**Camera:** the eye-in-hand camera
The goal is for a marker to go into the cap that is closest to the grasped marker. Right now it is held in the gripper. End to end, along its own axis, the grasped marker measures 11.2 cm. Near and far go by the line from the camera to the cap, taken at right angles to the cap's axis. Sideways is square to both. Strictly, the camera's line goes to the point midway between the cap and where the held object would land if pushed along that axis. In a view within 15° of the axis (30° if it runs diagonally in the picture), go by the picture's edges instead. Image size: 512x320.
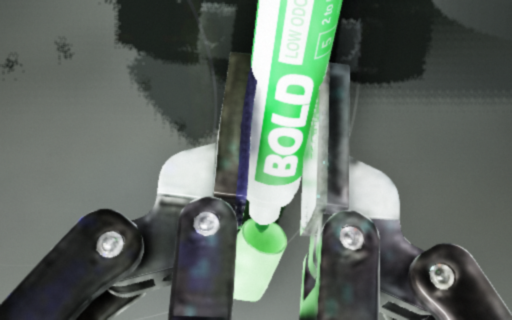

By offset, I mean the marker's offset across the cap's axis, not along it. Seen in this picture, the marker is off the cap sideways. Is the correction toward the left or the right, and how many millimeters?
Toward the right, 2 mm
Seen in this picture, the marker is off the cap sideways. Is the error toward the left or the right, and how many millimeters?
Toward the left, 2 mm
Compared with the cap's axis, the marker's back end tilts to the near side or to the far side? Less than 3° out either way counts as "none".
near side
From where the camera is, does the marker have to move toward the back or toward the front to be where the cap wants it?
back
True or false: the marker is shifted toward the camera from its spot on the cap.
True
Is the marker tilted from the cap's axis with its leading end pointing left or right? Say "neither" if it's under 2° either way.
right
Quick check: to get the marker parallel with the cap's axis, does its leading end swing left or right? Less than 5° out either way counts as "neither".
left
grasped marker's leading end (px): (260, 230)
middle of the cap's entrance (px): (264, 235)
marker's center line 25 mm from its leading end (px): (270, 174)
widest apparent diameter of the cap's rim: 43 px
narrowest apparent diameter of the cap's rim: 31 px
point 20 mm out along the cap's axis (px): (287, 192)
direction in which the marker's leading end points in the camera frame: [-0.10, 0.71, 0.69]
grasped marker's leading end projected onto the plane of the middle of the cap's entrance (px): (257, 237)
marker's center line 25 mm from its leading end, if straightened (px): (289, 174)
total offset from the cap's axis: 3 mm
